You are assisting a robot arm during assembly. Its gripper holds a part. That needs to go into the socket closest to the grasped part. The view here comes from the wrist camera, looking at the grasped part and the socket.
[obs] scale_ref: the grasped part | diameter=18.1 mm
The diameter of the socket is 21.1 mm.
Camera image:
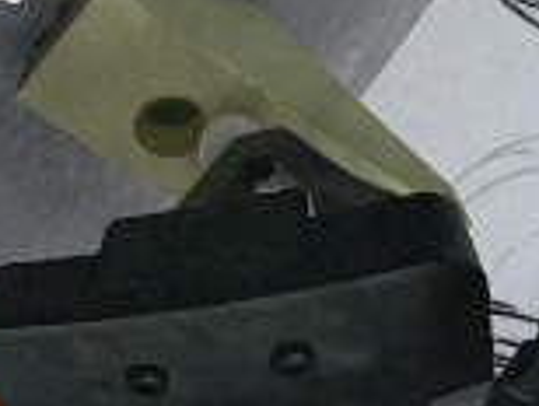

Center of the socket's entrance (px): (170, 127)
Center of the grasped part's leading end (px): (226, 142)
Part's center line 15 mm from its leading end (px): (254, 163)
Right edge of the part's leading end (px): (254, 135)
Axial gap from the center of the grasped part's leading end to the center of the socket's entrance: 6 mm
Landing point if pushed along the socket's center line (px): (224, 130)
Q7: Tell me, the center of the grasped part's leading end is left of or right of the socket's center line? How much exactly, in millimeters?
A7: 15 mm right
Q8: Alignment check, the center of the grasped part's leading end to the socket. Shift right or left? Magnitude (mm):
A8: 15 mm left
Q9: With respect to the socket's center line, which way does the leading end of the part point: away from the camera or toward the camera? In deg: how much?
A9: 10° away
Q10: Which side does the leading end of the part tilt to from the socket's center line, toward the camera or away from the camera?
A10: Away
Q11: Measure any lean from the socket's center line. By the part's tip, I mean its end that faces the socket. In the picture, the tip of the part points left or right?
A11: left
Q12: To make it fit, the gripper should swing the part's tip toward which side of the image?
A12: Right
